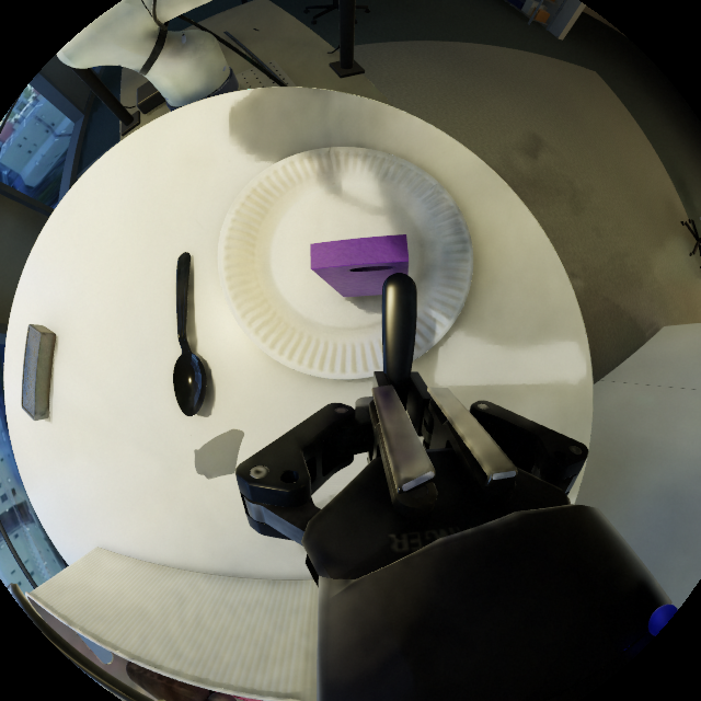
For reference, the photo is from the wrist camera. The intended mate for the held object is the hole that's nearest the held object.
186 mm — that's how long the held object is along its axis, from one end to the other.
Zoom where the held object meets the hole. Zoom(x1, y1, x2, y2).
zoom(300, 230, 480, 410)
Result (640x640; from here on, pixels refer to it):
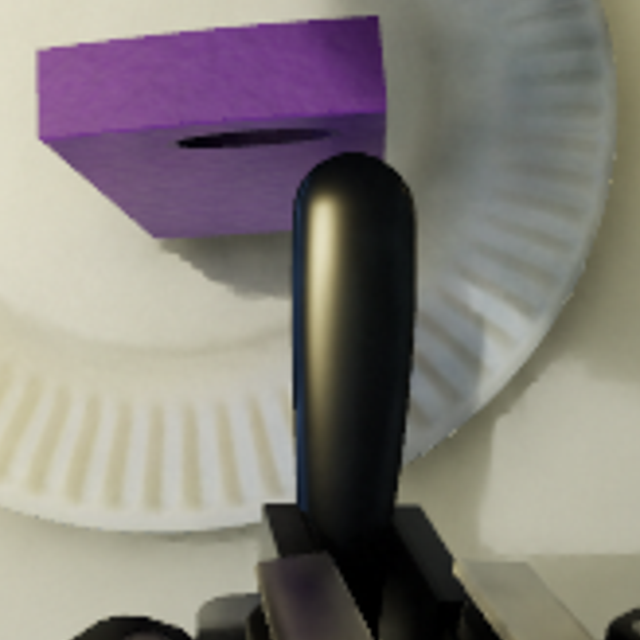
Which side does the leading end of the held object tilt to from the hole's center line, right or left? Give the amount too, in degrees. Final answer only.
3.8° right
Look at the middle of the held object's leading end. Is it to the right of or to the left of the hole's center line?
Right
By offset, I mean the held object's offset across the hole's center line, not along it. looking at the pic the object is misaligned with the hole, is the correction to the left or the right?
to the left
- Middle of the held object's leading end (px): [353, 153]
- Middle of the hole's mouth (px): [253, 138]
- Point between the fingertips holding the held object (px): [335, 560]
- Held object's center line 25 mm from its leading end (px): [352, 304]
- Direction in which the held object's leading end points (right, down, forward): [0.03, -1.00, -0.01]
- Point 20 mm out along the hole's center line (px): [259, 259]
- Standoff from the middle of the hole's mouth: 2.6 mm
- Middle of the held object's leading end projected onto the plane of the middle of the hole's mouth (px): [352, 138]
